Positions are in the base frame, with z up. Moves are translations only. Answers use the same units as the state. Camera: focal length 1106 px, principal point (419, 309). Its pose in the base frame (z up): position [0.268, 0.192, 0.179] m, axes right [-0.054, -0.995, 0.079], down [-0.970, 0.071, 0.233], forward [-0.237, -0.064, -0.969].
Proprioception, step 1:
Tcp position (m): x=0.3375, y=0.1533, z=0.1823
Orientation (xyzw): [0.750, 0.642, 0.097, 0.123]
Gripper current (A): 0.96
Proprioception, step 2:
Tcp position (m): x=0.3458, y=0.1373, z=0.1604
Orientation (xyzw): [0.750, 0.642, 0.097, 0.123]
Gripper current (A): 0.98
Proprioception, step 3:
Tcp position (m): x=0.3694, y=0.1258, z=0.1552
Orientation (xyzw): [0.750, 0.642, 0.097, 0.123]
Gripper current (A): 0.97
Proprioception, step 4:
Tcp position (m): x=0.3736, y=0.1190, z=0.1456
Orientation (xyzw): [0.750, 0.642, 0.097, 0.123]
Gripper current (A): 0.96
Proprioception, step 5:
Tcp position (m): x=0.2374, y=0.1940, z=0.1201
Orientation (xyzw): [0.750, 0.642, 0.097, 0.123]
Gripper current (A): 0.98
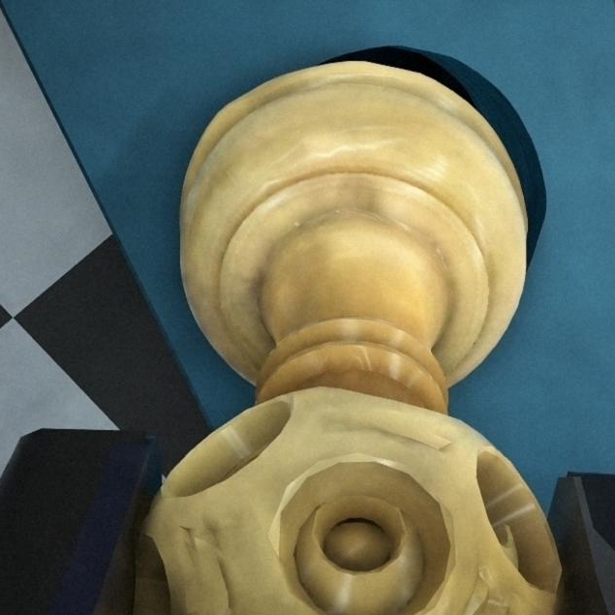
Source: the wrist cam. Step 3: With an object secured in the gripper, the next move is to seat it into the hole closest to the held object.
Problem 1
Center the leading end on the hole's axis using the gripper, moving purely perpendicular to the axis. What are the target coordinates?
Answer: x=0.2368, y=0.1902, z=0.1201

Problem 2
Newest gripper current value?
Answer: 0.98 A

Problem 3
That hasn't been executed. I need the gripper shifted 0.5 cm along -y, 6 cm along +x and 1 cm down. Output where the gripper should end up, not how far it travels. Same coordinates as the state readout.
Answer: x=0.2974, y=0.1890, z=0.1101
